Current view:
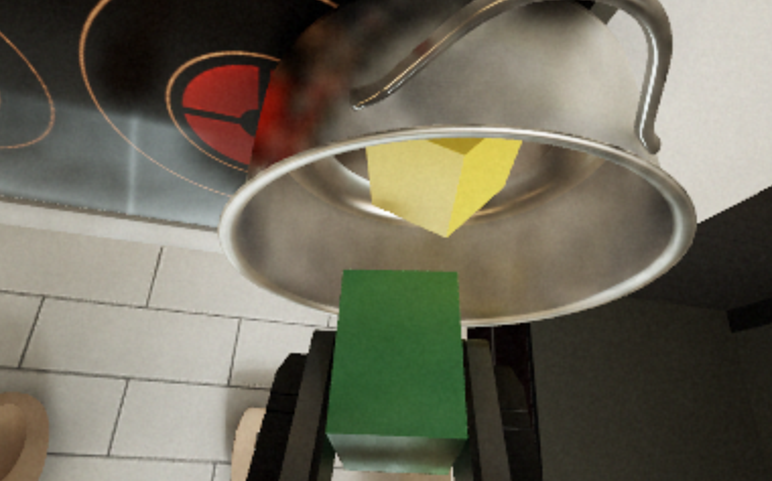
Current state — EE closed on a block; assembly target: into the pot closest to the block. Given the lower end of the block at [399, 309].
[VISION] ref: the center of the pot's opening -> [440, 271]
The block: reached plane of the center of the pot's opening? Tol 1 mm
No
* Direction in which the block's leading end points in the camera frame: [0.05, -0.83, 0.55]
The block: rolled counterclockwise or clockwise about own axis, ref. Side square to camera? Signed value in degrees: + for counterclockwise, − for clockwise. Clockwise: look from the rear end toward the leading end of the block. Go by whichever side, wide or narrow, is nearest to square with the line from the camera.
0
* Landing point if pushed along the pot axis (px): [400, 263]
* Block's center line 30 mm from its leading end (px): [396, 424]
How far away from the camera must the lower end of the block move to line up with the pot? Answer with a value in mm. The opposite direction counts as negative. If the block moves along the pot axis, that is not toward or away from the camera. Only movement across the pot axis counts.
5.5
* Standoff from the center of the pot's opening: 13.4 mm
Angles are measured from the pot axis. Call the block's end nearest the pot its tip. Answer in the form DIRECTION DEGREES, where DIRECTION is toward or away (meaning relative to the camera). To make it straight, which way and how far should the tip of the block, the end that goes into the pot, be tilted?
toward 11
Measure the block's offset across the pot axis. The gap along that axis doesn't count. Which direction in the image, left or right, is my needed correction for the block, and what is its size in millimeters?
Right, 11.2 mm
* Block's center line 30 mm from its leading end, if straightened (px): [396, 428]
